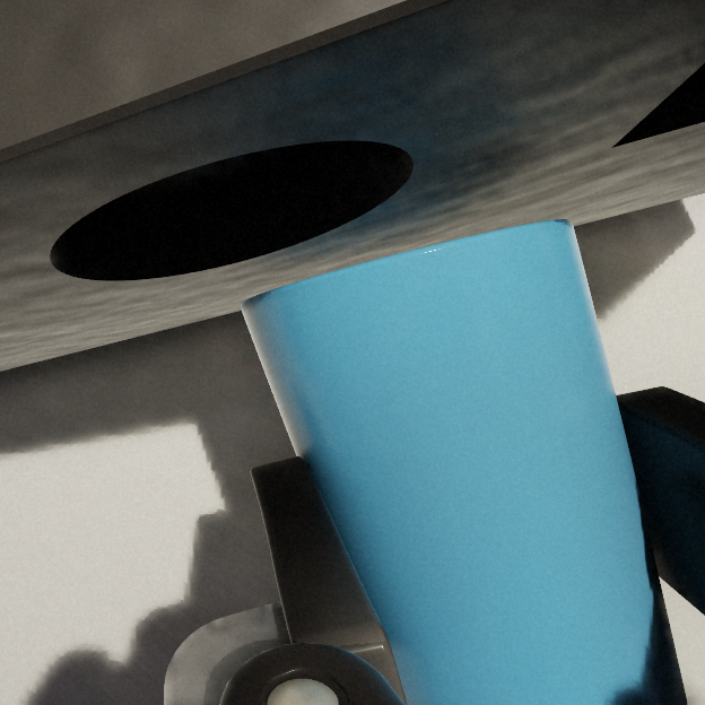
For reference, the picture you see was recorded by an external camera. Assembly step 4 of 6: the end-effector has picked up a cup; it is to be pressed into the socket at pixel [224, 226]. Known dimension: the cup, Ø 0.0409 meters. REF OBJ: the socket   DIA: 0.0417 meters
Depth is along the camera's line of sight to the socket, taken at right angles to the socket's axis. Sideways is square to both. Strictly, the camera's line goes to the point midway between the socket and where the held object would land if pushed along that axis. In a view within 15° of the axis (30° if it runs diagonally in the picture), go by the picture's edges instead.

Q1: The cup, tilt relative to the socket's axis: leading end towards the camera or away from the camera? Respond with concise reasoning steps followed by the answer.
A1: Leading end at [389, 266]
50 mm back along its center line: [516, 663]
If it were straight, that would be at [532, 682]
The difference has a component of 19.5 px away from the camera
At about 3.85 px/mm, that's 19.5 / 3.85 = 5.1 mm
Its rear end leans asin(5.1 / 50) = 6° that way, so its leading end points towards the camera
So: towards

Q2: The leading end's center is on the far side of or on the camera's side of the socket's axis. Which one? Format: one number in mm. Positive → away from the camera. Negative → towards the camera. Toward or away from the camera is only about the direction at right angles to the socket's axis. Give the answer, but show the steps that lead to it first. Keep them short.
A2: Leading end at [389, 266], socket at [224, 226]
Gap along the axis ≈ 6.3 mm
Pushed straight in, it lands at [374, 223]
Its miss has a component of 39.2 px away from the camera
Scale that way ≈ 1.9 px/mm
Offset = 39.2 / 1.9 = 20.6 mm
So: +20.6

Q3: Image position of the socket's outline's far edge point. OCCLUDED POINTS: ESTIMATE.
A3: [250, 259]

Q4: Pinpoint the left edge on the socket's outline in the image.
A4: [65, 274]

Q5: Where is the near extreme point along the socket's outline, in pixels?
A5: [181, 172]

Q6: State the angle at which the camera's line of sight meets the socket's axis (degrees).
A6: 74
